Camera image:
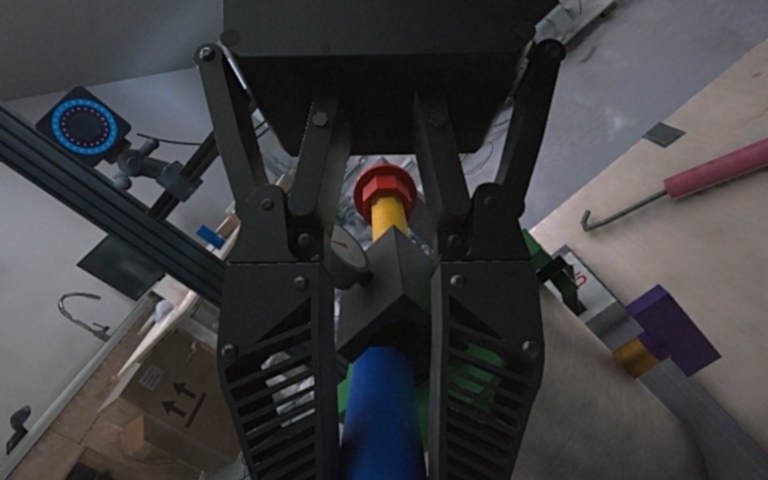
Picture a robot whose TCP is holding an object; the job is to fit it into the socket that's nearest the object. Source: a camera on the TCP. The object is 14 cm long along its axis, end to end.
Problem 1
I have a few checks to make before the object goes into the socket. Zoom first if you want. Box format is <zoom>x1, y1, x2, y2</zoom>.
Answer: <zoom>230, 200, 510, 480</zoom>
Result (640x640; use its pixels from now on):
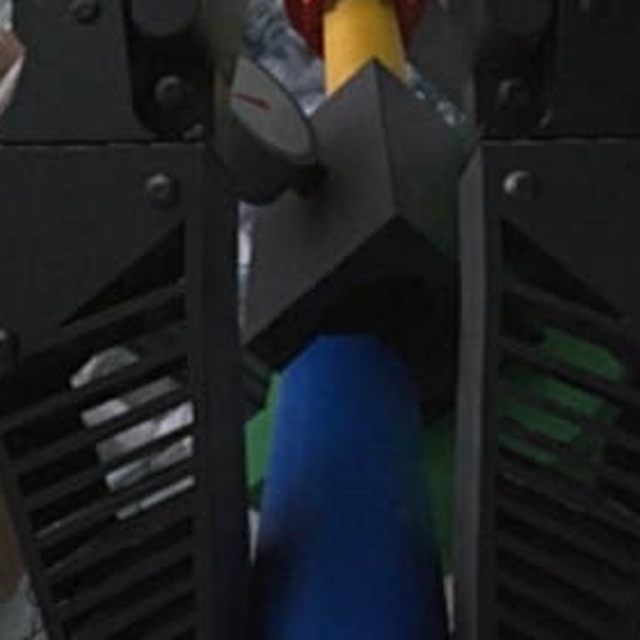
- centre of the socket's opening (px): [394, 343]
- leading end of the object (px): [348, 393]
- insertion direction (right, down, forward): [-0.03, -0.43, 0.90]
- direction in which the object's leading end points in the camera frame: [0.00, -0.16, 0.99]
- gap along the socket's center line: 7.1 mm
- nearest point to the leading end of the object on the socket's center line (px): [397, 371]
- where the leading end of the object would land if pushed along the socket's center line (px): [347, 364]
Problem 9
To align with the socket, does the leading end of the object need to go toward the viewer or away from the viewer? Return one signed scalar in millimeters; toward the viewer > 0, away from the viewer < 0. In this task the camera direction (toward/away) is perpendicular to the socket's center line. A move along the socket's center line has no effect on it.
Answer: 3.9
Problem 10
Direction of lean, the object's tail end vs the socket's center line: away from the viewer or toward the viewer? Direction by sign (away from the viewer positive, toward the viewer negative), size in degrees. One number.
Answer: -16.2
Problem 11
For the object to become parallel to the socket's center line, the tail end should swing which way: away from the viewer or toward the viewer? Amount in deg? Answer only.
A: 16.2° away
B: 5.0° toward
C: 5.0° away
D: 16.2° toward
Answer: A
